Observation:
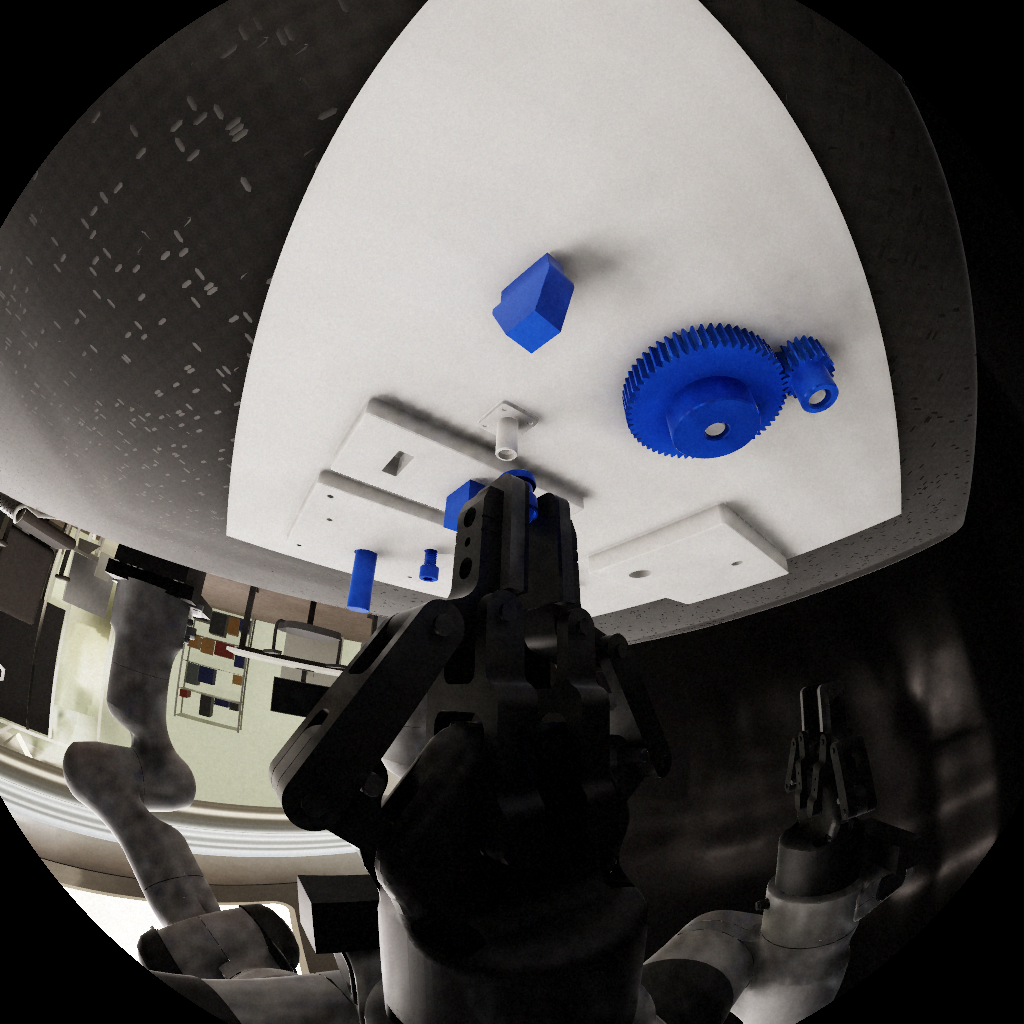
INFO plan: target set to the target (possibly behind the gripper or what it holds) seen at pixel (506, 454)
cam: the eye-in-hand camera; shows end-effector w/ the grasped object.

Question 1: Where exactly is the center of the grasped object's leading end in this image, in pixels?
[516, 481]
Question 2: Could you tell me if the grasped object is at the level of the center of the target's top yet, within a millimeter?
No
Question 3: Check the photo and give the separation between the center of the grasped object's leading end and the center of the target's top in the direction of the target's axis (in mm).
12.5 mm
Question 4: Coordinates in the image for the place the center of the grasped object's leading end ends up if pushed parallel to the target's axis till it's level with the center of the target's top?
[516, 452]
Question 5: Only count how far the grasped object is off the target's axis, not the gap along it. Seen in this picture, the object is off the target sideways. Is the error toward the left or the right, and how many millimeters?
Toward the right, 3.7 mm
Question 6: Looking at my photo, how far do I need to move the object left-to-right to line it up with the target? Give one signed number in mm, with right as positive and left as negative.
-3.7 mm
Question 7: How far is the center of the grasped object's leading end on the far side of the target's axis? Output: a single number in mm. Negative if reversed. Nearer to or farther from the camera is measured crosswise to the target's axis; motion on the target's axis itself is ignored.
-1.8
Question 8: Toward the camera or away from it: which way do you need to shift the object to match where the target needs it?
Away
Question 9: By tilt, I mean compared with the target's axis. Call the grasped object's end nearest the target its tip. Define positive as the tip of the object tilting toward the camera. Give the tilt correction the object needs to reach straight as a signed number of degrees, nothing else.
7
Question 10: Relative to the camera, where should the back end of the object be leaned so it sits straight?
Away from the camera
